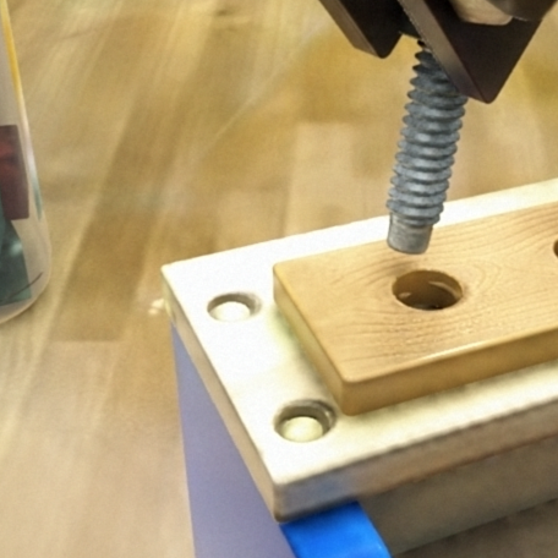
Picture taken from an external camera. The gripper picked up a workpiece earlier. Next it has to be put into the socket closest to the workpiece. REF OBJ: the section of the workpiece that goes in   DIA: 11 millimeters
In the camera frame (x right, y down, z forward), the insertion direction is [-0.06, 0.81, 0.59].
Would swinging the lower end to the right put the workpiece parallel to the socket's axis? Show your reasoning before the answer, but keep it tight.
Lower end at (406, 247)
30 mm back along its center line: (436, 100)
If it were straight, that would be at (412, 109)
The difference has a component of 23.5 px to the right
At about 5.46 px/mm, that's 23.5 / 5.46 = 4.3 mm
Its tail end leans asin(4.3 / 30) = 8° that way, so its lower end points to the left
=> yes

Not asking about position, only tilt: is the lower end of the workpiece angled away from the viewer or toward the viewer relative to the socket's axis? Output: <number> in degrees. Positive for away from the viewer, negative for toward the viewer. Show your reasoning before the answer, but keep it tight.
If it were straight, the workpiece would be seen about 56° from end-on
It's seen about 68° from end-on
Its tail end leans 68 - 56 = 12° away from the viewer, so its lower end points toward the viewer
=> -12

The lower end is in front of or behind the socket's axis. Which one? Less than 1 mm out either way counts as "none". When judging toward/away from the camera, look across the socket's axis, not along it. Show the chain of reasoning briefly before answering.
Lower end at (406, 247), socket at (427, 288)
Gap along the axis ≈ 4.7 mm
Pushed straight in, it lands at (405, 267)
Its miss has a component of 20.4 px away from the viewer
Scale that way ≈ 2.93 px/mm
Offset = 20.4 / 2.93 = 7.0 mm
=> behind
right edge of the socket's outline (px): (462, 290)
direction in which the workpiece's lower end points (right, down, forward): [-0.20, 0.89, 0.41]
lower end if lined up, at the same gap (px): (428, 268)
